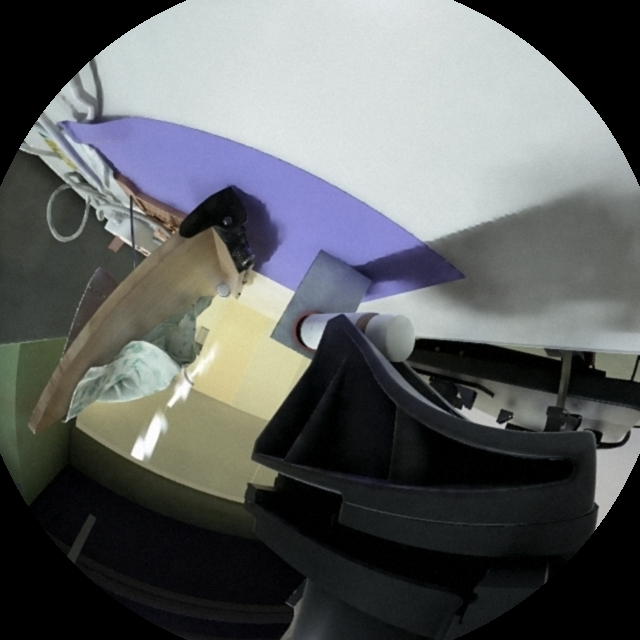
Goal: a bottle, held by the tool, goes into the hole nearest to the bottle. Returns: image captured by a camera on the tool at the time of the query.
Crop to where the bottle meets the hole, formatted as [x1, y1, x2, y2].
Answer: [260, 280, 420, 440]
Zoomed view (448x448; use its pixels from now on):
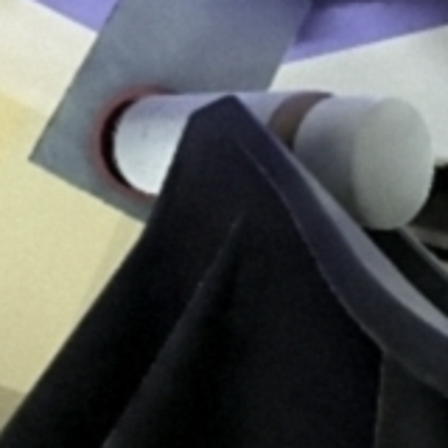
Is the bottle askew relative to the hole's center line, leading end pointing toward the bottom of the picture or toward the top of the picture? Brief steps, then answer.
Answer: Leading end at (151, 144)
50 mm back along its center line: (282, 154)
If it were straight, that would be at (203, 140)
The difference has a component of 14.4 px toward the bottom of the picture
At about 5.51 px/mm, that's 14.4 / 5.51 = 2.6 mm
Its tail end leans asin(2.6 / 50) = 3° that way, so its leading end points toward the top of the picture
Answer: up
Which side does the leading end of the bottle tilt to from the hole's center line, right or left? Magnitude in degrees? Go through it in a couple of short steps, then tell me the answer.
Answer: Leading end at (151, 144)
50 mm back along its center line: (282, 154)
If it were straight, that would be at (203, 140)
The difference has a component of 83.4 px right
At about 5.21 px/mm, that's 83.4 / 5.21 = 16.0 mm
Its tail end leans asin(16.0 / 50) = 19° that way, so its leading end points left
Answer: left, 19 deg
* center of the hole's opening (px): (148, 143)
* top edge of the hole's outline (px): (148, 93)
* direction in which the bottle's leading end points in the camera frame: [-0.51, 0.00, 0.86]
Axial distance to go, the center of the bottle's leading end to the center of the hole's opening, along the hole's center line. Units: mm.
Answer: Can't tell exactly when looking along the axis: probably 0 to 10 mm. A look from the side would help.
